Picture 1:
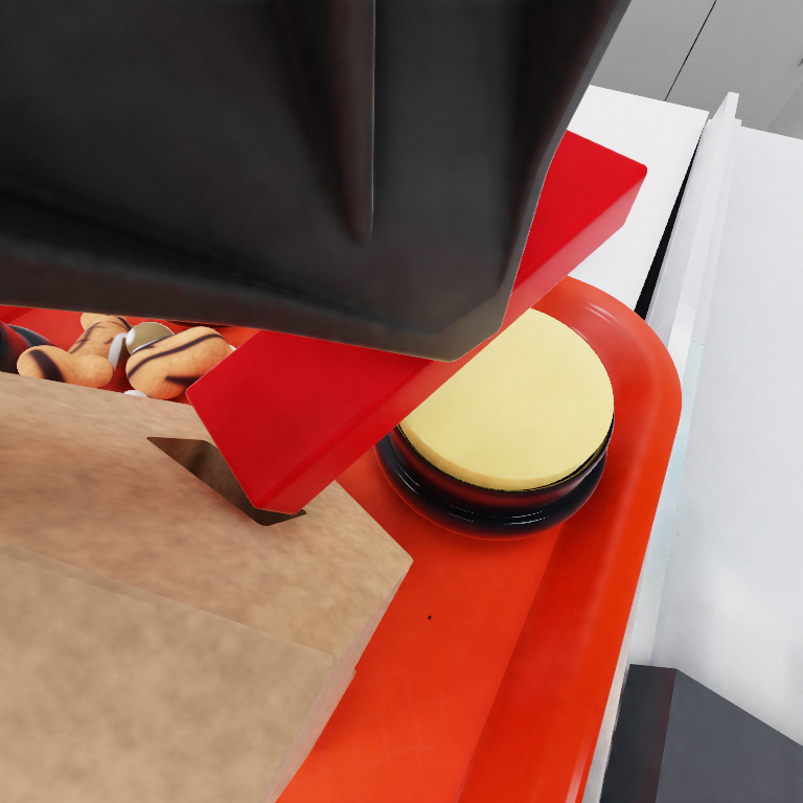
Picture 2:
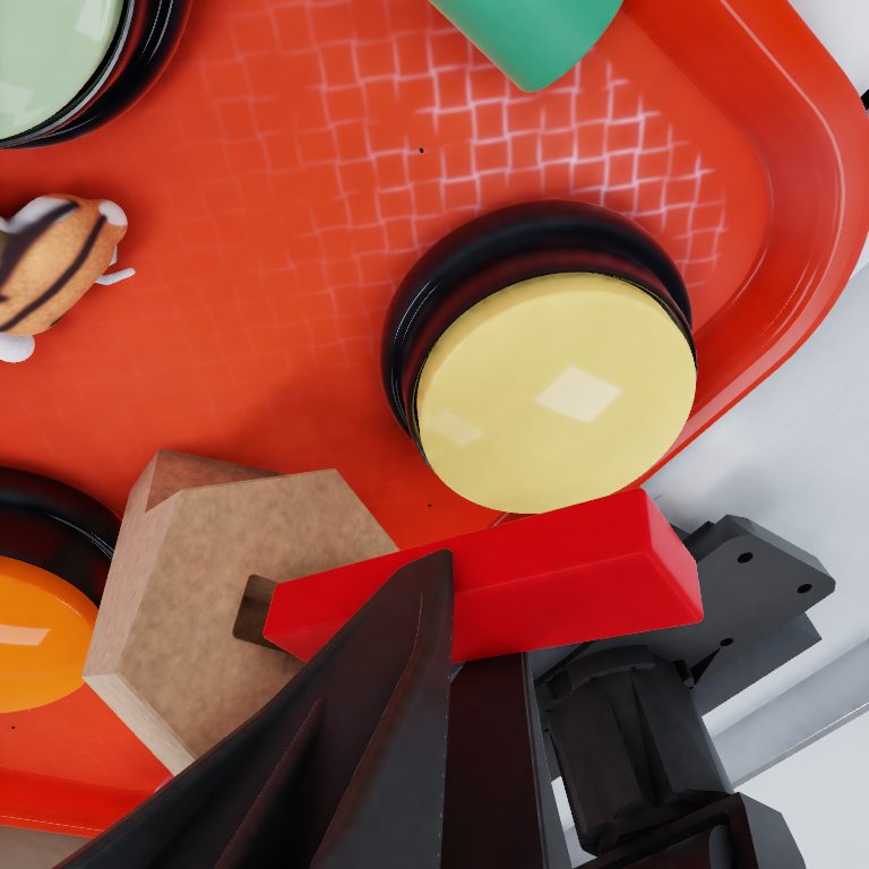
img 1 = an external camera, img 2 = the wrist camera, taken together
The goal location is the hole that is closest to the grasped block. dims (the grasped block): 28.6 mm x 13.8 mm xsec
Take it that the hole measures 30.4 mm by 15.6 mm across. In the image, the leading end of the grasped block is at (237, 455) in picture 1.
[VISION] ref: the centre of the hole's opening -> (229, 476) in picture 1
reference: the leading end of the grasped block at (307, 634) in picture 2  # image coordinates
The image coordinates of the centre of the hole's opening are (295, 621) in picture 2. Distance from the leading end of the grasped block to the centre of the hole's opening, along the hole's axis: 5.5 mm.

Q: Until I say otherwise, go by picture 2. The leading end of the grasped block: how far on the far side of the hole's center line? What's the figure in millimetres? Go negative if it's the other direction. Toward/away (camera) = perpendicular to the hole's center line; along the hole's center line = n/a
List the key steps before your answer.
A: Picture 2: leading end at (307, 634), hole at (295, 621)
Picture 1: leading end at (237, 455), hole at (229, 476)
Let g be the gap along the axis, d the offset away from picture 2's camera, and s the offset downward in picture 2
s ≈ 3.4 mm
In picture 2 it looks 2.3 mm out along the axis: 0.45 g + 0.89 d - 0.02 s = 2.3
In picture 1 it looks 4.0 mm out along the axis: 0.94 g - 0.06 d - 0.34 s = 4.0
Solving: g = 5.5 mm, d = -0.1 mm
=> -0.1

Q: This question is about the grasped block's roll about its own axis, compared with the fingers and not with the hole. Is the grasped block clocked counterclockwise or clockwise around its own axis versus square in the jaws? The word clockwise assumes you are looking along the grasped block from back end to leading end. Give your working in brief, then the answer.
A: Across its leading end, its midline runs from (301, 662) to (313, 608)
Square in the fingers, that would run from (297, 659) to (316, 610)
So it's rolled about 10° counterclockwise
=> counterclockwise

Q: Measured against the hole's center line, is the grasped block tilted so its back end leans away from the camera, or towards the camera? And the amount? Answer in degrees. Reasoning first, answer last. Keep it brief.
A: Leading end at (307, 634)
50 mm back along its center line: (485, 596)
If it were straight, that would be at (430, 616)
The difference has a component of 67.1 px away from the camera
At about 3.89 px/mm, that's 67.1 / 3.89 = 17.2 mm
Its back end leans asin(17.2 / 50) = 20° that way, so its leading end points towards the camera
=> 20° away

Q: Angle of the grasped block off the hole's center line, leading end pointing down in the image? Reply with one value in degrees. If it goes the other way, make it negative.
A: 2

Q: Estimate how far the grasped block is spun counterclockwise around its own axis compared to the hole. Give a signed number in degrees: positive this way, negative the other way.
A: -6

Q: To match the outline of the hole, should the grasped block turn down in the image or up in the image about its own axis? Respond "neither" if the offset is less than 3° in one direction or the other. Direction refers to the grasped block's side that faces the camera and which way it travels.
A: down

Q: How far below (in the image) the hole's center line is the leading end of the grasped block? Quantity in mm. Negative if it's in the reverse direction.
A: 3.4
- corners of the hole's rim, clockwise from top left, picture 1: (142, 436), (205, 440), (309, 513), (263, 527)
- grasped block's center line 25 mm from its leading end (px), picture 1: (340, 368)
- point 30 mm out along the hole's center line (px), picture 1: (305, 342)
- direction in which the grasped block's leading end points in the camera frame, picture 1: [-0.75, 0.65, -0.10]
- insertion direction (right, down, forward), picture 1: [-0.49, 0.87, -0.02]
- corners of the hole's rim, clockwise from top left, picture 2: (249, 572), (353, 608), (340, 669), (230, 636)
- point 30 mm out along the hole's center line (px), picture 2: (358, 610)
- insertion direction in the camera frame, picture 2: [-0.60, 0.28, 0.75]
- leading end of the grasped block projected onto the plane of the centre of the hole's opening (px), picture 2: (297, 636)
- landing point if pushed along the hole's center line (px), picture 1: (222, 480)

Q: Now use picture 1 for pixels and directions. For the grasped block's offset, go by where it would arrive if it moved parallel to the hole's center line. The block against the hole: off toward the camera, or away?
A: toward the camera

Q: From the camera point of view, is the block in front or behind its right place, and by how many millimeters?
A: In front, 3.3 mm
